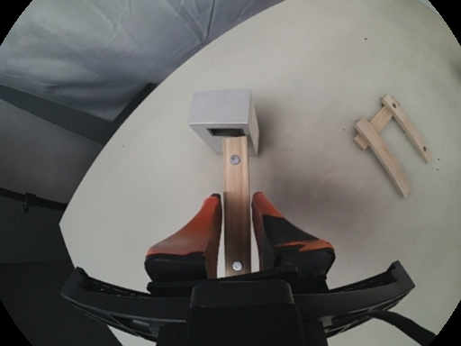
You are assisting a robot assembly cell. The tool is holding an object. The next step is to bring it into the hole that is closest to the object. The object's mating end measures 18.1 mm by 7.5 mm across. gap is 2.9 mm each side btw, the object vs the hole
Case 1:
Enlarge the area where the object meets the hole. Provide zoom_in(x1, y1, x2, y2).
zoom_in(170, 110, 300, 240)
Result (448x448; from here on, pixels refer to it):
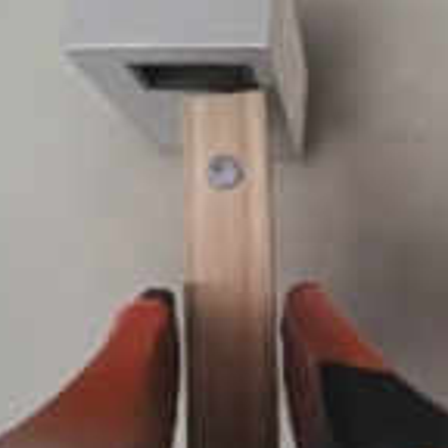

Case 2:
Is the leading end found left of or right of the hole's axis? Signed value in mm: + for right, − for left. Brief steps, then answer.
Leading end at (225, 99), hole at (194, 78)
Gap along the axis ≈ 6.2 mm
Pushed straight in, it lands at (228, 74)
Its miss has a component of 33.2 px right
Scale that way ≈ 4.4 px/mm
Offset = 33.2 / 4.4 = 7.5 mm
So: 7.5

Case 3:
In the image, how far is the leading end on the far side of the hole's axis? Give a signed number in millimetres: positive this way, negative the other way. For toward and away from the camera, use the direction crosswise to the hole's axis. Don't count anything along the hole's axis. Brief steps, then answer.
Leading end at (225, 99), hole at (194, 78)
Gap along the axis ≈ 6.2 mm
Pushed straight in, it lands at (228, 74)
Its miss has a component of 7.8 px towards the camera
Scale that way ≈ 1.75 px/mm
Offset = 7.8 / 1.75 = 4.5 mm
So: -4.5

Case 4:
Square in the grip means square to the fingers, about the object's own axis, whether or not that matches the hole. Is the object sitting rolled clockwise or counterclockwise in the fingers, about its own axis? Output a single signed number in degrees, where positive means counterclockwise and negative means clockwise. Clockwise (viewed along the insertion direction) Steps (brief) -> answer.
Across its leading end, its midline runs from (185, 103) to (265, 96)
Square in the fingers, that would run from (184, 100) to (266, 98)
So it's rolled about 10° counterclockwise
So: 10

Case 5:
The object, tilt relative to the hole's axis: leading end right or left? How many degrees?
Left, 8 degrees

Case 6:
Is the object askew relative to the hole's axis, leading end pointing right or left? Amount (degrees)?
Left, 8 degrees

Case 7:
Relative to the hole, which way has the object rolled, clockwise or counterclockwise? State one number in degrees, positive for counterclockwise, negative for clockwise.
-2

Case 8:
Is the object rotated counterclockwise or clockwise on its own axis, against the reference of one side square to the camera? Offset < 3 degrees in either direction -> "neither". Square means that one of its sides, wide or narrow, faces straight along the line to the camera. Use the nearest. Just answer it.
Counterclockwise
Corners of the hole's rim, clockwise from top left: (136, 65), (240, 66), (250, 90), (153, 88)
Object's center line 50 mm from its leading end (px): (232, 329)
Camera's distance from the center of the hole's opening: 14.5 cm
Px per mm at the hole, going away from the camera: 1.7
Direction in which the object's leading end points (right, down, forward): [-0.02, -0.98, 0.21]
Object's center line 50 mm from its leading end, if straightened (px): (198, 328)
